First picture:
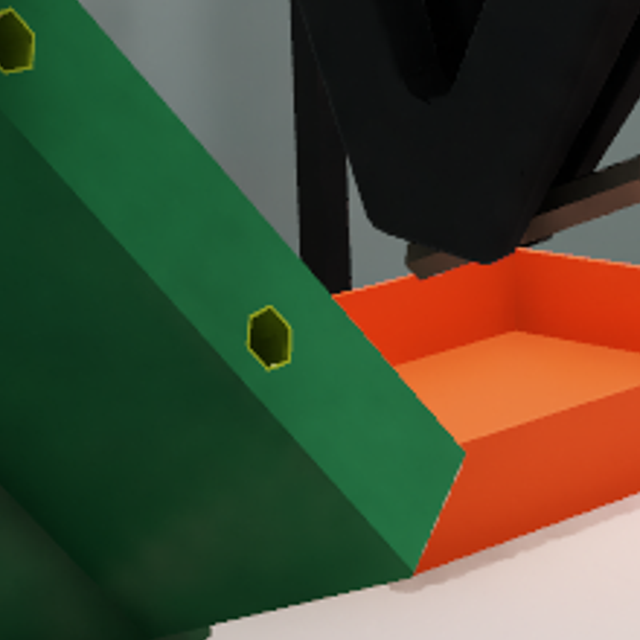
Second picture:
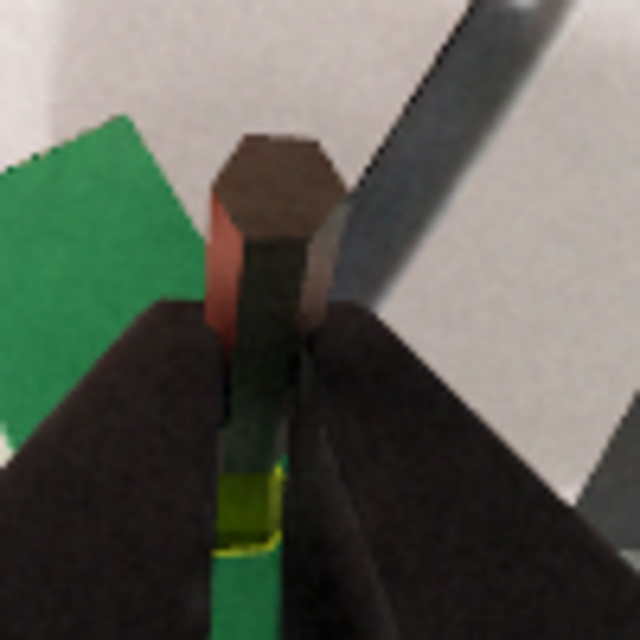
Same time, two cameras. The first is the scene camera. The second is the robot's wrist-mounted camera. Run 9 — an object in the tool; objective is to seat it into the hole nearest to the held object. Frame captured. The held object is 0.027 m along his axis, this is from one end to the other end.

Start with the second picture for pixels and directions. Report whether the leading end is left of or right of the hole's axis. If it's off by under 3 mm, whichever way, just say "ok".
ok

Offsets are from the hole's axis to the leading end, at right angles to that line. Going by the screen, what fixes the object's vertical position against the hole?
Bring it higher

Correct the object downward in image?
No

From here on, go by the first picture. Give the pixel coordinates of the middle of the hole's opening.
(270, 338)

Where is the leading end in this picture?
(420, 259)

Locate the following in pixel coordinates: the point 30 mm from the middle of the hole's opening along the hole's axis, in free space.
(505, 255)

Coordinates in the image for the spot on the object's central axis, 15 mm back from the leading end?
(545, 214)

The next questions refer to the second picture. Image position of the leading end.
(247, 436)

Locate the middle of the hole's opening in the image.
(241, 505)

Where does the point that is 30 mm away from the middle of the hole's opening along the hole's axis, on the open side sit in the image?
(246, 324)

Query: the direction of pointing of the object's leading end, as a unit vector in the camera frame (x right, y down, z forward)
[-0.01, 0.49, 0.87]

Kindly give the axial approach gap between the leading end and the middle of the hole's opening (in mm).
21.0

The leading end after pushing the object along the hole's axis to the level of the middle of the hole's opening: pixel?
(243, 541)

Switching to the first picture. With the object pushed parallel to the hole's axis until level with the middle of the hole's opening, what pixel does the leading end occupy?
(261, 318)

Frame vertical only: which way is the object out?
Toward the top

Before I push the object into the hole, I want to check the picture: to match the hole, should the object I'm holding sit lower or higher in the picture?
lower
